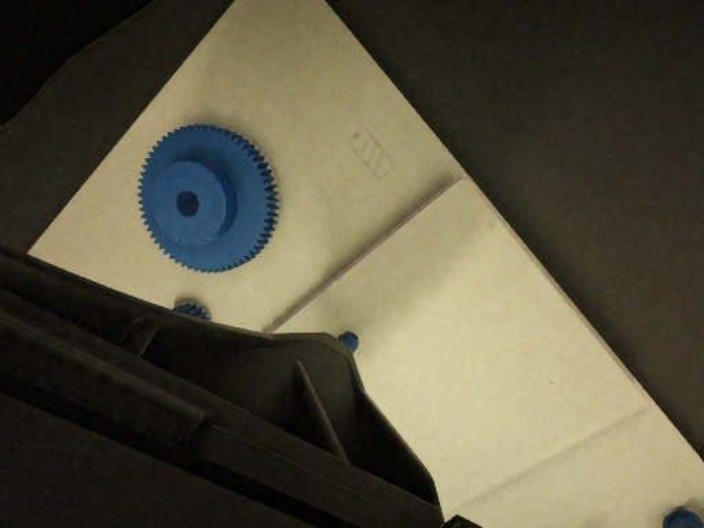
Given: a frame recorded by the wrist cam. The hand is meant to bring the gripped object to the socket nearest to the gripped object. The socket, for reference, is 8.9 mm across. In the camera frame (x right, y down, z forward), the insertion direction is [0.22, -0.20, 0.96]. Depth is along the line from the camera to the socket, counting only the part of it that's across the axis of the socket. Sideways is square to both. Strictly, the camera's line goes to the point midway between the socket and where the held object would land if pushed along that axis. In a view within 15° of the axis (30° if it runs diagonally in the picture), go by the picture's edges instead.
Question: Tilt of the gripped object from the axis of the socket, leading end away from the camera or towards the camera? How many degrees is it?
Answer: Unclear from this view: probably between 33 degrees towards and 4 degrees away. I'd look again from closer, or from another side.
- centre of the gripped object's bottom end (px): x=347, y=342
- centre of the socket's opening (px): x=347, y=342
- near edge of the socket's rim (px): x=353, y=333
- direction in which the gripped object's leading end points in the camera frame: [0.25, -0.26, 0.93]
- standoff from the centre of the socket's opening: 1.7 mm
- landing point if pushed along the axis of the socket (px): x=348, y=341
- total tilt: 4 degrees
